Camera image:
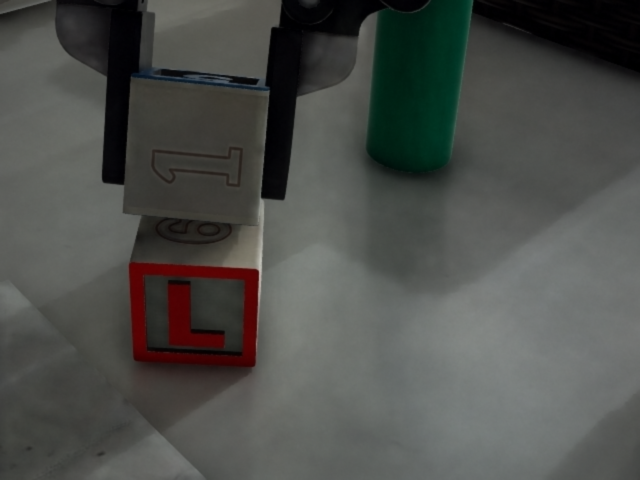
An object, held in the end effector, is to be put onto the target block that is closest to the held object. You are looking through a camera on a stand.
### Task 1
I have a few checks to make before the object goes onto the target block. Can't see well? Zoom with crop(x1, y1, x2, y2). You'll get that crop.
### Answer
crop(20, 0, 340, 320)
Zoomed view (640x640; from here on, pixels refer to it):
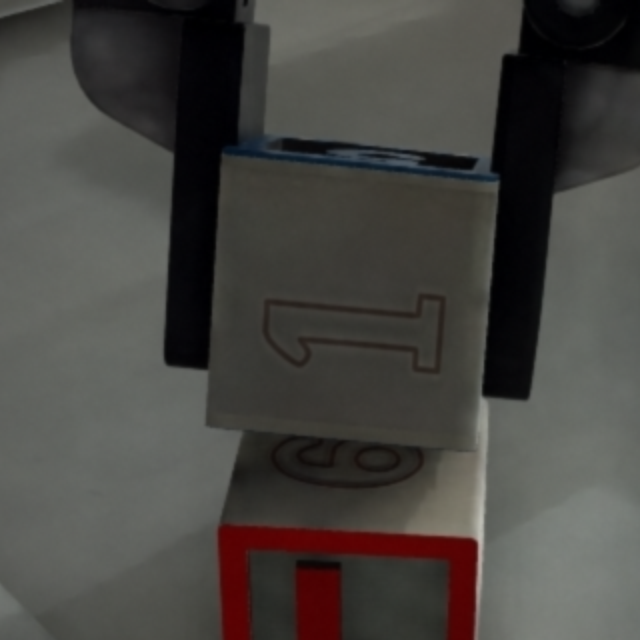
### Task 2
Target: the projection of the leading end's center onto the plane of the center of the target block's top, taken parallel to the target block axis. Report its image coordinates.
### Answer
(352, 472)
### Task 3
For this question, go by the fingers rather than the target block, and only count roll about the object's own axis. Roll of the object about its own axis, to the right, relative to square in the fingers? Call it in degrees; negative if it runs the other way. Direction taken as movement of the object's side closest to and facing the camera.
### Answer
-0.3
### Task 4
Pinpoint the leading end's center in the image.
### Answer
(352, 414)
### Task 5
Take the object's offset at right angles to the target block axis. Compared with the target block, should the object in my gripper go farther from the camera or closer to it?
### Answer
It should go farther from the camera.
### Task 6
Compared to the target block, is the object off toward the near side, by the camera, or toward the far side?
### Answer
Toward the near side, 3.3 mm.
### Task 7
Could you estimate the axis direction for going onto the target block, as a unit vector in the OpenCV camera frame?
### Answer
[-0.07, 0.83, 0.56]
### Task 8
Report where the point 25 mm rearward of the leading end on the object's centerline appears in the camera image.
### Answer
(369, 195)
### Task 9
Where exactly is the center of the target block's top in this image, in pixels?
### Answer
(360, 457)
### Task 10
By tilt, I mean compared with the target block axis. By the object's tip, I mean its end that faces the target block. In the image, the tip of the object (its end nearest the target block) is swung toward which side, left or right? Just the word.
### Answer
left
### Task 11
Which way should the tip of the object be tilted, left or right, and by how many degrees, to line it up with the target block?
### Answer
Right, 4.4 degrees
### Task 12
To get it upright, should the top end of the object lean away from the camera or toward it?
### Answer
toward
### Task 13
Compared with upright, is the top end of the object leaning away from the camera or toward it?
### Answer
away
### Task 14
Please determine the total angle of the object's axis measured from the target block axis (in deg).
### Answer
21.9°
